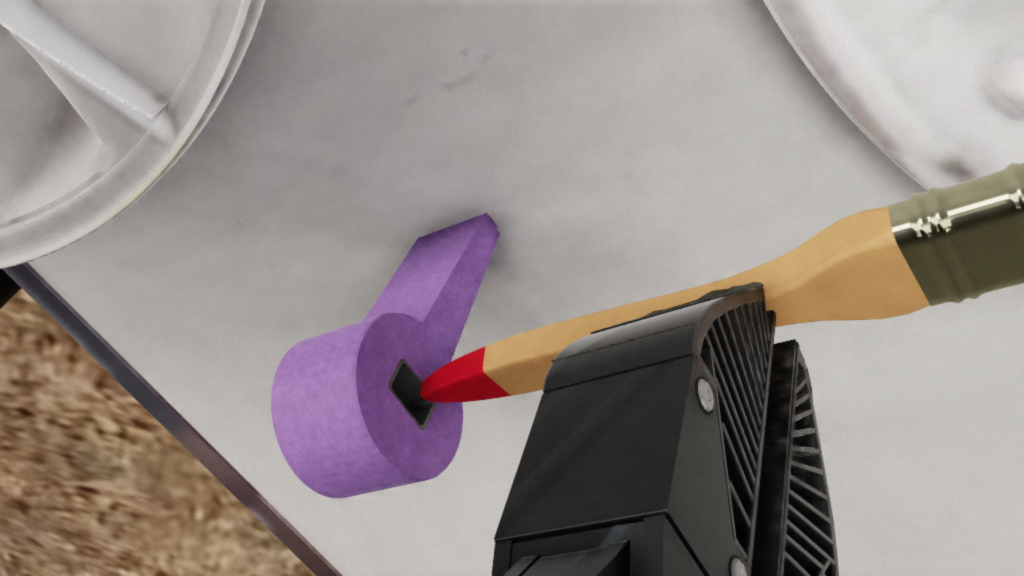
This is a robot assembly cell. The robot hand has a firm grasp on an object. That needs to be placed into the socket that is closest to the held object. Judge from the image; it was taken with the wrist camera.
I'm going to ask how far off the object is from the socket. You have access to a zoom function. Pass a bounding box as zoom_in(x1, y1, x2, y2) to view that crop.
zoom_in(370, 300, 570, 500)
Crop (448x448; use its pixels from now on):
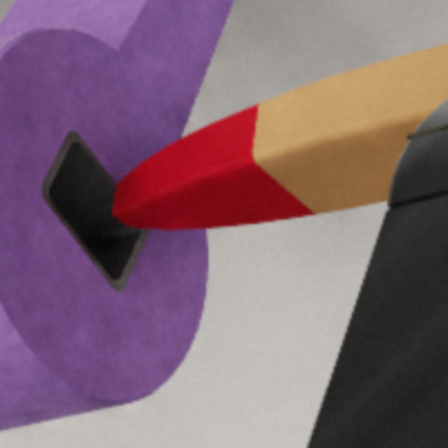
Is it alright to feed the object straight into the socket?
Not yet. Twist the object 17.0° clockwise, as seen from its rear end. Move the object 4.2 mm toward the viewer. Then guide it straight in.
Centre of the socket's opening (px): x=96, y=211
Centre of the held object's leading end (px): x=123, y=204
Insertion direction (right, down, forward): [-0.83, 0.26, 0.49]
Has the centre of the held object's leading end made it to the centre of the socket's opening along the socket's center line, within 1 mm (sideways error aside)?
Yes
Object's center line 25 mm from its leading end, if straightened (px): x=335, y=147
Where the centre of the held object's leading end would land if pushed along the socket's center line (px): x=121, y=205
